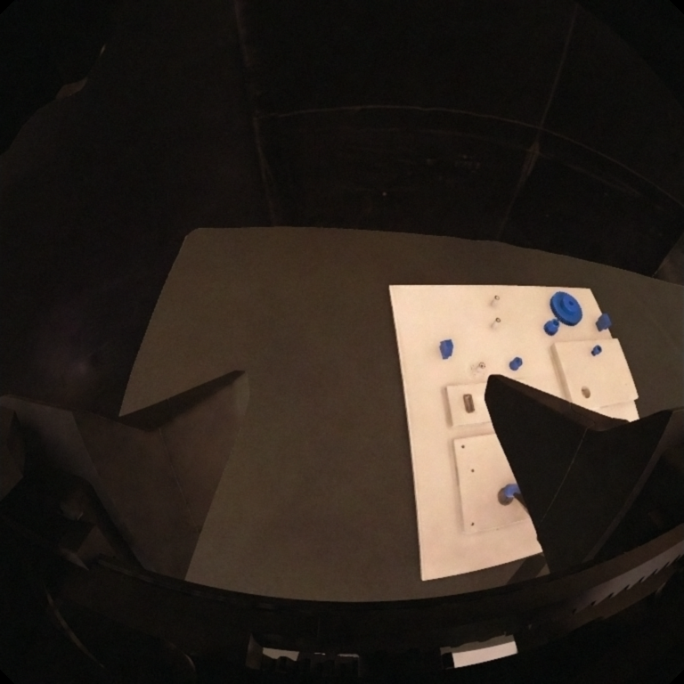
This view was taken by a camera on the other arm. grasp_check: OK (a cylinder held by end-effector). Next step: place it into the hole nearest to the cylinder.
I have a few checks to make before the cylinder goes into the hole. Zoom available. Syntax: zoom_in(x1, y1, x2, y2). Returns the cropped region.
zoom_in(460, 450, 560, 550)
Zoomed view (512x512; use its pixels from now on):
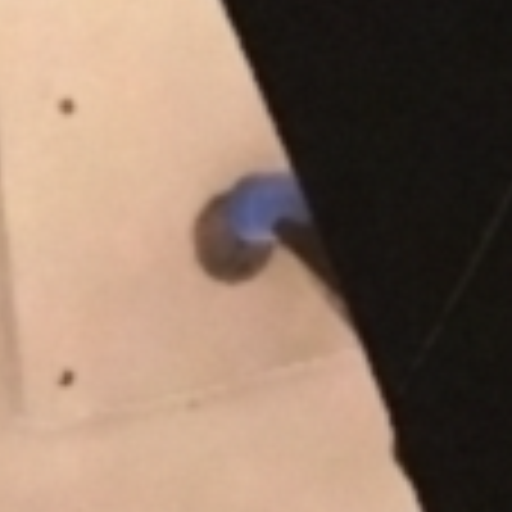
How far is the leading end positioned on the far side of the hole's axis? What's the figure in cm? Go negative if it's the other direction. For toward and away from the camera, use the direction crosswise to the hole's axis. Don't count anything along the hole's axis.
0.36
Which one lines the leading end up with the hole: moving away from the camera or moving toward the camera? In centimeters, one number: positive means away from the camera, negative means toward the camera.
-0.36
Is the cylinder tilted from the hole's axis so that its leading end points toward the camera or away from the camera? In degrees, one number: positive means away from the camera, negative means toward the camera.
4
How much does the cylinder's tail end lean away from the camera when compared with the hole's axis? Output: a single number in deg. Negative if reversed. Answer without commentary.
-4
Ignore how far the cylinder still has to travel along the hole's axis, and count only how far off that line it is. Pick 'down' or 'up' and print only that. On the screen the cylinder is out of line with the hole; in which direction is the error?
up
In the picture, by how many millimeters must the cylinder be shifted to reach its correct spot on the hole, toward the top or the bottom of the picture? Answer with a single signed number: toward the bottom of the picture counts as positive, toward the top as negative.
+6.4 mm
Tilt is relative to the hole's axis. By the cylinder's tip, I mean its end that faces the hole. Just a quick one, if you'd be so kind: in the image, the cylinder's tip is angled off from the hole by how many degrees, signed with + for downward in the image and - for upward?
-4°
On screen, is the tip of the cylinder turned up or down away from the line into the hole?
up
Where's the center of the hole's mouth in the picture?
[234, 237]
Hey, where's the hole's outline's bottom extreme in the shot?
[237, 274]
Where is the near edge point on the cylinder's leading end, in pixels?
[224, 211]
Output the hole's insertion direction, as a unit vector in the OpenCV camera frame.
[0.00, 0.49, 0.87]
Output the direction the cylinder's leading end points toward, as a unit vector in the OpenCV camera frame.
[0.07, 0.42, 0.90]
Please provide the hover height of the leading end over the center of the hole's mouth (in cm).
0.54 cm
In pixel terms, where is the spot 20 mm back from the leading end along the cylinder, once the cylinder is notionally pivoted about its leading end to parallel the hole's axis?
[298, 197]
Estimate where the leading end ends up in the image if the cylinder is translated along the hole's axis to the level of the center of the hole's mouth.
[245, 208]
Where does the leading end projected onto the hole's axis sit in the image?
[245, 236]
